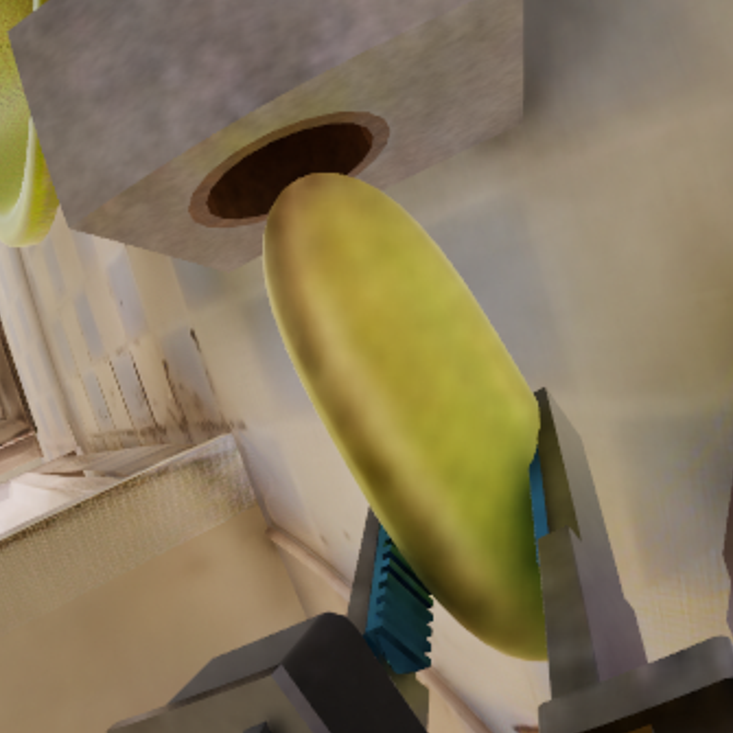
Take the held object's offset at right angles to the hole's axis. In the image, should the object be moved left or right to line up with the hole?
Left
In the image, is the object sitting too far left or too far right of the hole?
Right
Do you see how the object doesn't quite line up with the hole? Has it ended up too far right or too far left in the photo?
It's ended up too far right.
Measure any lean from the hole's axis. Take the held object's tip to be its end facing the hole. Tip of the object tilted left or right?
Left
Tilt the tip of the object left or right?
Right
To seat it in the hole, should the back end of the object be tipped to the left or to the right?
left
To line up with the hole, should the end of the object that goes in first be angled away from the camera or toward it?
toward
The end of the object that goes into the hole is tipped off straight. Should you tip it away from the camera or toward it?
toward
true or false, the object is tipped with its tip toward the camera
false
